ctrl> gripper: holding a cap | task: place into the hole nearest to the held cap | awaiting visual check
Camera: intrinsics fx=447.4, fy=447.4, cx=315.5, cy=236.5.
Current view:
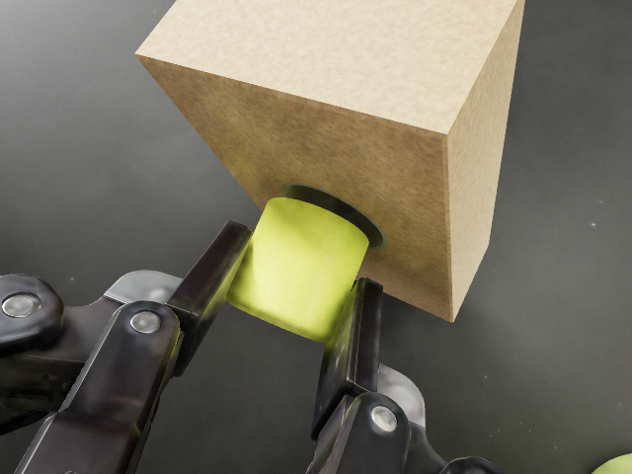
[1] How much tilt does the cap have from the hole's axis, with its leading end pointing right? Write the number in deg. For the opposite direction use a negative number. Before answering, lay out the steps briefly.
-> Leading end at (317, 224)
20 mm back along its center line: (290, 289)
If it were straight, that would be at (282, 285)
The difference has a component of 8.5 px right
At about 3.69 px/mm, that's 8.5 / 3.69 = 2.3 mm
Its rear end leans asin(2.3 / 20) = 7° that way, so its leading end points left
Answer: -7
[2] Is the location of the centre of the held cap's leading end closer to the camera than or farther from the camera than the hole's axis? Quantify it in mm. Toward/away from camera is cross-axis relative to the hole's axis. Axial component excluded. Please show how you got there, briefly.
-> Leading end at (317, 224), hole at (333, 217)
Gap along the axis ≈ 4.4 mm
Pushed straight in, it lands at (325, 211)
Its miss has a component of 1.6 px closer to the camera
Scale that way ≈ 1.08 px/mm
Offset = 1.6 / 1.08 = 1.5 mm
Answer: 1.5 mm closer
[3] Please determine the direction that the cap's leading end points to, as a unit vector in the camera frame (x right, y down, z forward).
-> [0.38, -0.89, 0.25]
